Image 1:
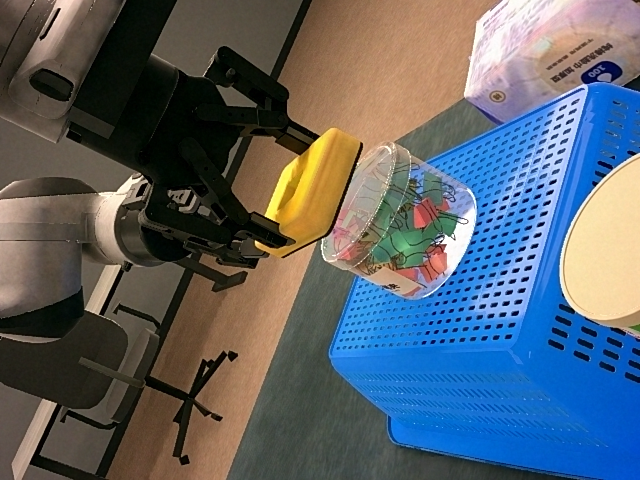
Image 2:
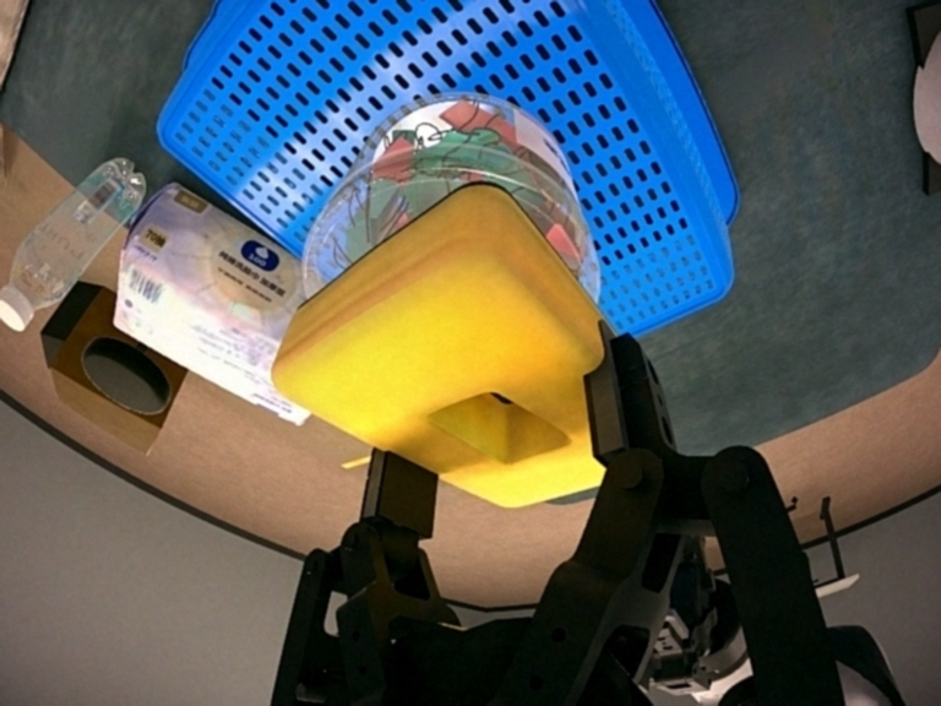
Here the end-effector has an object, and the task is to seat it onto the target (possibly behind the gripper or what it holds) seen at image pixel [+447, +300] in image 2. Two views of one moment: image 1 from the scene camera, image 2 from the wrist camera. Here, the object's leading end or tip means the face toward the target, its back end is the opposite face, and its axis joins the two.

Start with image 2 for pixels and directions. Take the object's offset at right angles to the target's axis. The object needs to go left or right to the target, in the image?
Left
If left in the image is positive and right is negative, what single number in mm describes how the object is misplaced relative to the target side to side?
-17.7 mm
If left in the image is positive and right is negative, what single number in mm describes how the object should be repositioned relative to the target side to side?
+17.7 mm
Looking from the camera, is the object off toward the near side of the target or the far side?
Far side
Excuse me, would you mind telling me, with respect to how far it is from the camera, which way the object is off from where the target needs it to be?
Too far from the camera
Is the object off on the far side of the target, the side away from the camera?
Yes
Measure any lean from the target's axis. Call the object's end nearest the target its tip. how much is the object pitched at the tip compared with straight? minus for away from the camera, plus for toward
+2°
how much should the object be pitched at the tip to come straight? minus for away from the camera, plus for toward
-2°
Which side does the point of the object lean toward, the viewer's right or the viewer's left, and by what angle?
The viewer's left, 2°
